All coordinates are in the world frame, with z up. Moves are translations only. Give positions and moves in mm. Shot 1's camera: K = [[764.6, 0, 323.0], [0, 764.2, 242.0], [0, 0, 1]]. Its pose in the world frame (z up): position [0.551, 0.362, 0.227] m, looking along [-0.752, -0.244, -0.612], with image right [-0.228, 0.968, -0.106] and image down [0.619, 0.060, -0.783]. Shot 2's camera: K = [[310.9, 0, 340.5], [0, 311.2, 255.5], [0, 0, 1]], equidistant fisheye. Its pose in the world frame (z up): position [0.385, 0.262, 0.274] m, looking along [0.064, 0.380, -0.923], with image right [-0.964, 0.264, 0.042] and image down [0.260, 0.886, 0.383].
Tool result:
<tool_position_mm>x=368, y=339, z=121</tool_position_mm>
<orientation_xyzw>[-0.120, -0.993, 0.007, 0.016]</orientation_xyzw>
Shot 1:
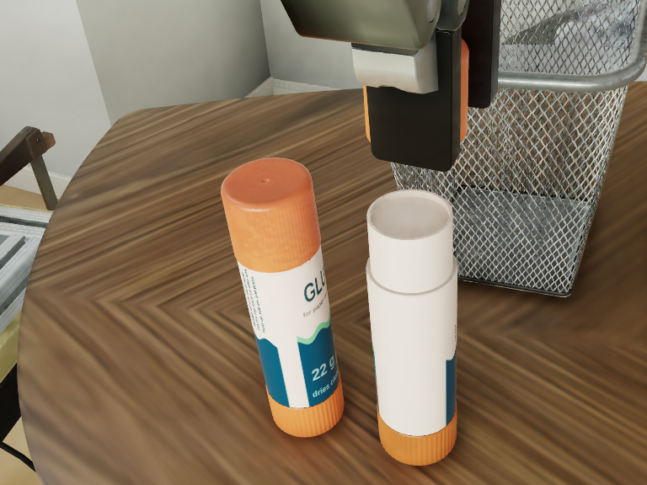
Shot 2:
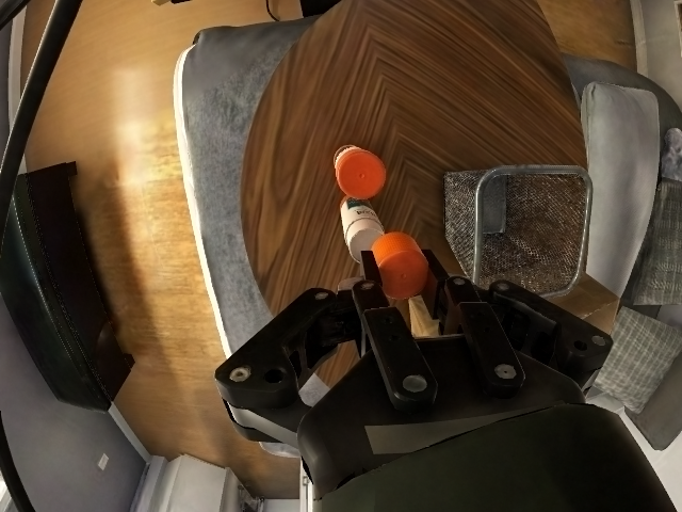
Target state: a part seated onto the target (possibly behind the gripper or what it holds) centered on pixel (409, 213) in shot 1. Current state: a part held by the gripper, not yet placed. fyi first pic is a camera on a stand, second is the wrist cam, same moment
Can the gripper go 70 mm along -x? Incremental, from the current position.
x=-70, y=0, z=0
